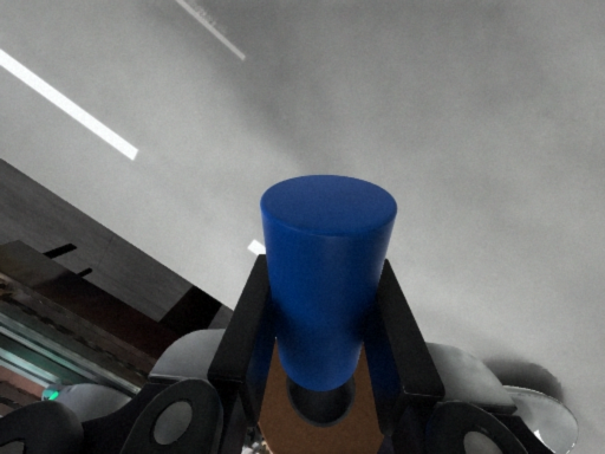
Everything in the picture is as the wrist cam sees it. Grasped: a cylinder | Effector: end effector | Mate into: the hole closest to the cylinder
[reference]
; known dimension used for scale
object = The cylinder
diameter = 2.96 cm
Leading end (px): (318, 345)
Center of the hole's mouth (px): (320, 381)
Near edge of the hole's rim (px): (315, 422)
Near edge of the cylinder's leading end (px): (311, 391)
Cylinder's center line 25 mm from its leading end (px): (320, 301)
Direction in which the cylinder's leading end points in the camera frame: [0.01, 0.84, 0.53]
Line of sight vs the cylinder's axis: 29°
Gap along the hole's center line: 38 mm
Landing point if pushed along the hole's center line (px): (314, 384)
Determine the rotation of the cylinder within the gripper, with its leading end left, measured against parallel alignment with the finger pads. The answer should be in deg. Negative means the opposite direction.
0
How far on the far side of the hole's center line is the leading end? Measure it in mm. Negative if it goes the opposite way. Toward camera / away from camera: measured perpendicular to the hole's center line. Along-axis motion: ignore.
-2
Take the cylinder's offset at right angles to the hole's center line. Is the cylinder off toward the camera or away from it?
toward
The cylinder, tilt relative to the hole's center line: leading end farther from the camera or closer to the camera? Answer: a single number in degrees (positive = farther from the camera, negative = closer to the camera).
-3
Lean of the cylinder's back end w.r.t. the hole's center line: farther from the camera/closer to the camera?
Farther
